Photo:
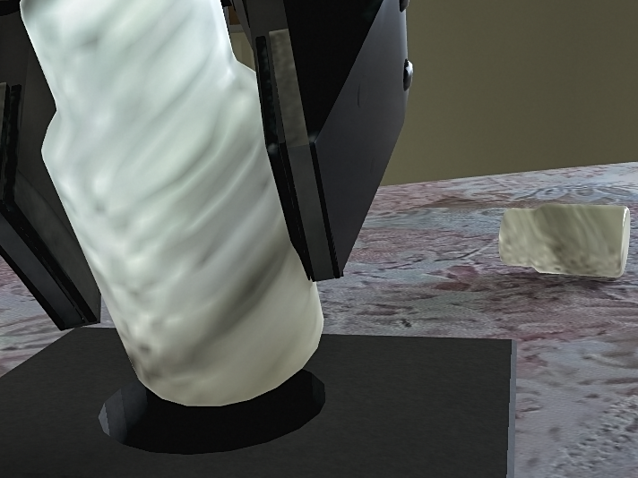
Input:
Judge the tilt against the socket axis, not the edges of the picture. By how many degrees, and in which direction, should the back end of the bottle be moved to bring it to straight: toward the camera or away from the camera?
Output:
18°, away from the camera
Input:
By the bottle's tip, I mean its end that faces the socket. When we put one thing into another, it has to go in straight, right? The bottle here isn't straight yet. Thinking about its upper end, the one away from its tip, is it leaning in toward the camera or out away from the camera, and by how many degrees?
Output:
In toward the camera, 18 degrees.
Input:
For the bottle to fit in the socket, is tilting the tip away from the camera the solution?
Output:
No
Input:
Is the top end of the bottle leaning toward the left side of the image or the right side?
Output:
Left side
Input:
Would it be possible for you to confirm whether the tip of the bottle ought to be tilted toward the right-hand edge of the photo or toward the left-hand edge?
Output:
It ought to be tilted toward the left-hand edge.
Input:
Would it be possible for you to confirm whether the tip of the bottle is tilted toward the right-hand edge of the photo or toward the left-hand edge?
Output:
It is tilted toward the right-hand edge.
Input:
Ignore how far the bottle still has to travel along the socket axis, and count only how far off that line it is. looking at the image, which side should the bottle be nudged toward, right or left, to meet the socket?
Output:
left
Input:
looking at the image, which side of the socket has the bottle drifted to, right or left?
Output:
right
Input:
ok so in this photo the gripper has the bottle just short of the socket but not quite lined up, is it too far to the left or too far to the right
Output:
too far to the right
